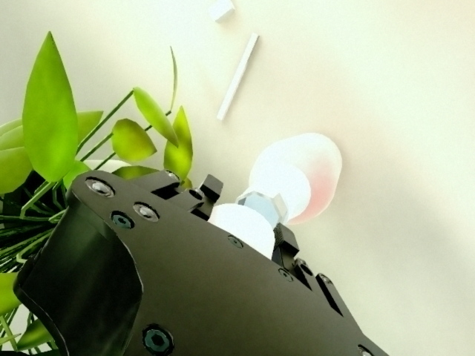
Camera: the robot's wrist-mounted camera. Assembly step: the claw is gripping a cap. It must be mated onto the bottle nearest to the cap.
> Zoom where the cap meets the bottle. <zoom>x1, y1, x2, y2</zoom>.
<zoom>170, 160, 310, 300</zoom>
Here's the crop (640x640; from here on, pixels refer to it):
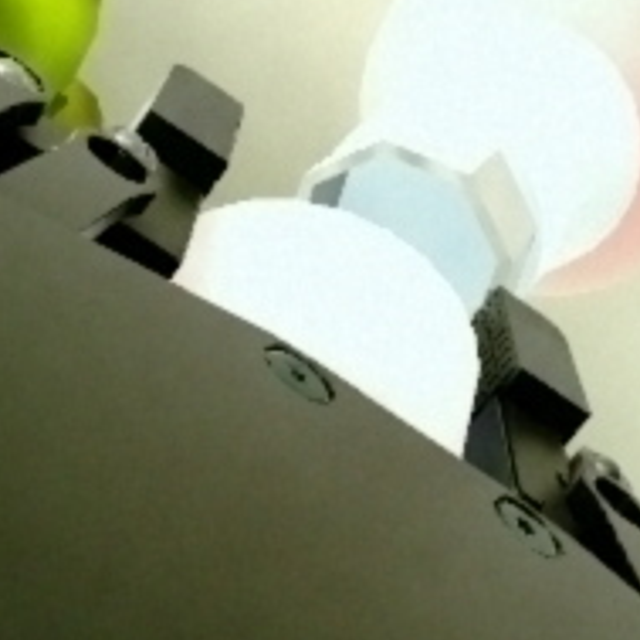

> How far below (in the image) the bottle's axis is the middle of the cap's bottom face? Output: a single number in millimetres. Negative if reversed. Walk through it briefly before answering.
Leading end at x=304, y=344, bottle at x=391, y=260
Gap along the axis ≈ 25.3 mm
Pushed straight on, it lands at x=390, y=259
Its miss has a component of 0.6 px toward the top of the picture
Scale that way ≈ 9.55 px/mm
Offset = 0.6 / 9.55 = 0.1 mm
Answer: -0.1

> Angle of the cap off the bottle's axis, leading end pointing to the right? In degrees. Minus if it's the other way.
-5

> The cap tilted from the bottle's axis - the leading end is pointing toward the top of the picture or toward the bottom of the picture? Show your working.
Leading end at x=304, y=344
10 mm back along its center line: x=273, y=427
If it were straight, that would be at x=260, y=387
The difference has a component of 41.5 px toward the bottom of the picture
At about 11.96 px/mm, that's 41.5 / 11.96 = 3.5 mm
Its rear end leans asin(3.5 / 10) = 20° that way, so its leading end points toward the top of the picture
Answer: Up

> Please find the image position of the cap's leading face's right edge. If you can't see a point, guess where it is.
x=479, y=357

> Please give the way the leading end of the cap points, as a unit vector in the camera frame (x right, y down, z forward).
[0.24, -0.51, 0.83]

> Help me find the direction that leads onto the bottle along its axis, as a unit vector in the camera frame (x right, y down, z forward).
[0.34, -0.17, 0.92]
